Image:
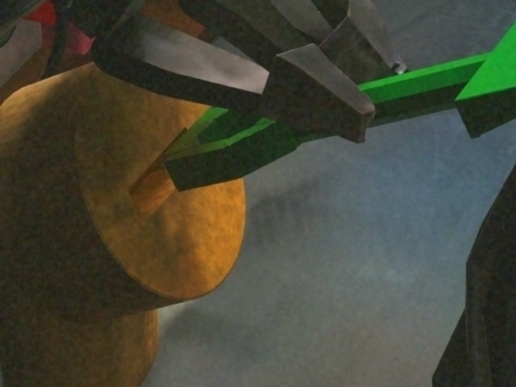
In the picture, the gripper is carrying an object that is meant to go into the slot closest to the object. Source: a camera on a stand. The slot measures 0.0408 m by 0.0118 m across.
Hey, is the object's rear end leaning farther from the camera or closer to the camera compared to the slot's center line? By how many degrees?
2° closer
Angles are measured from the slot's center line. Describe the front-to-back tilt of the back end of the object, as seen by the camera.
Leaning toward the camera
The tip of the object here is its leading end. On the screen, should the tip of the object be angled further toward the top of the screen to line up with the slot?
No
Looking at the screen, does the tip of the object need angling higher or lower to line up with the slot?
Lower
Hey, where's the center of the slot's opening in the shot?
(166, 173)
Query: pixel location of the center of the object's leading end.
(192, 147)
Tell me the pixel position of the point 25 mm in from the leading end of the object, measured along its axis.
(253, 132)
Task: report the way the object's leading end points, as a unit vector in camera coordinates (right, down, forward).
[-0.78, 0.16, 0.61]
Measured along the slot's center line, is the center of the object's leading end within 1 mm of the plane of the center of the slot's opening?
no
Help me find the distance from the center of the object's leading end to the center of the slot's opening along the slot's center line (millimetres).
12
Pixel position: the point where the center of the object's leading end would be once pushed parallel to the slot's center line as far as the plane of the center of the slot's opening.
(163, 156)
